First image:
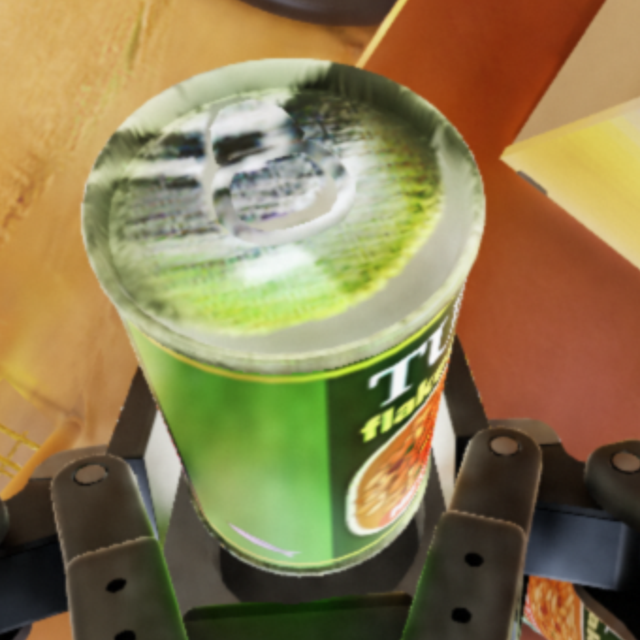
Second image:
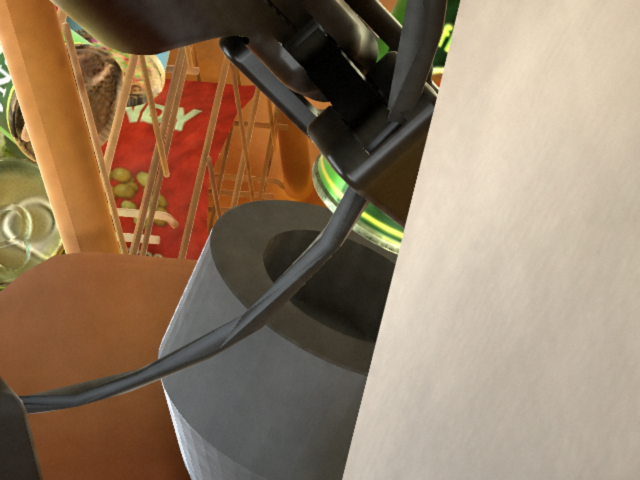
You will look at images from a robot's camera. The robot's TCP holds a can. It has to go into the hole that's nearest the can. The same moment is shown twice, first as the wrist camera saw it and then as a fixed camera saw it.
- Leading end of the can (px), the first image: [309, 453]
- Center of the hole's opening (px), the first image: [315, 510]
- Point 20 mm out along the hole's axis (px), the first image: [311, 480]
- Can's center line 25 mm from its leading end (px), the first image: [305, 401]
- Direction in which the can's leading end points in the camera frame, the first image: [-0.05, 0.57, 0.82]
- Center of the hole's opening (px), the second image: [348, 285]
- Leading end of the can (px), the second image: [396, 206]
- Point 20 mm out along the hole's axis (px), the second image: [376, 231]
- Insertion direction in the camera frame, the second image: [-0.39, 0.80, 0.47]
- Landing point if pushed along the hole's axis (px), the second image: [356, 286]
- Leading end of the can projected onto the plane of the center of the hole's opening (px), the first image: [315, 499]

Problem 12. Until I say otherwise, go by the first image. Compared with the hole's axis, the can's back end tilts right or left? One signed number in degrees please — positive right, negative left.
1

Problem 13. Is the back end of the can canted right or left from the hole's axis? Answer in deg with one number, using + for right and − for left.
1

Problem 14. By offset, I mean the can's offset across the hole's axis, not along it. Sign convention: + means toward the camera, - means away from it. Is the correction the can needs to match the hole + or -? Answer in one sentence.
The correction is +.

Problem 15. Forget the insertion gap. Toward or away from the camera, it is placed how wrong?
Too far away from the camera

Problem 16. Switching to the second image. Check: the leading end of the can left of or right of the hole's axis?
Right
